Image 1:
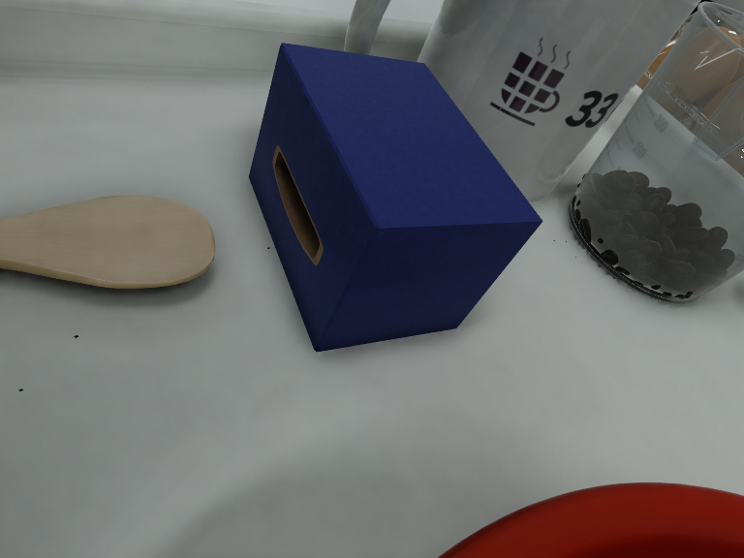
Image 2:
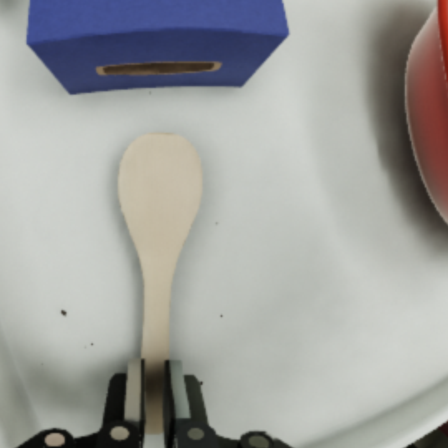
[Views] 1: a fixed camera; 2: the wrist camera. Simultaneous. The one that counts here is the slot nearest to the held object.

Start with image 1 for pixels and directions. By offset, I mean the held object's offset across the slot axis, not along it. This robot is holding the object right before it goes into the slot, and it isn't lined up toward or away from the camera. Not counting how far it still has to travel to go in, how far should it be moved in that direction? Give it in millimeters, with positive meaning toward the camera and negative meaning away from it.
+8 mm
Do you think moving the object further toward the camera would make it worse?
No
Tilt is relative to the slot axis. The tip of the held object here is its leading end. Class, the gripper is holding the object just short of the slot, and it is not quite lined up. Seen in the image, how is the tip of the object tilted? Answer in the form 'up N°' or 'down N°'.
down 2°
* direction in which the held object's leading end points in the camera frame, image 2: [0.03, -0.98, -0.18]
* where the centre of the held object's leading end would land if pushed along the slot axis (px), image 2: (159,80)
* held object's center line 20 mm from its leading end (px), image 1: (131,241)
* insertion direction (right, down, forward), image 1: [0.86, -0.08, 0.50]
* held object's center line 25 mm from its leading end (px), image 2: (160,203)
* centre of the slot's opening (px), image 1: (294,206)
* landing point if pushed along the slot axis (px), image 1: (284,237)
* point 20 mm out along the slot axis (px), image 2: (162,126)
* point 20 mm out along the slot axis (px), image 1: (219,207)
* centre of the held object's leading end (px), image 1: (214,240)
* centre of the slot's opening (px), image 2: (158,68)
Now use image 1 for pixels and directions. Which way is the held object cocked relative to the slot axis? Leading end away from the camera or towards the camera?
towards
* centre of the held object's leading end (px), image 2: (162,132)
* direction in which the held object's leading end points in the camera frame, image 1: [0.90, -0.04, 0.43]
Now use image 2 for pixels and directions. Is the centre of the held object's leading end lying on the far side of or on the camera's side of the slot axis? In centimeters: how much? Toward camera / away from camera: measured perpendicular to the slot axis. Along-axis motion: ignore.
1.2 cm to the far side
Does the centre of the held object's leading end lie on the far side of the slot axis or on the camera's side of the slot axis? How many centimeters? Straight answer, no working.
1.2 cm to the far side
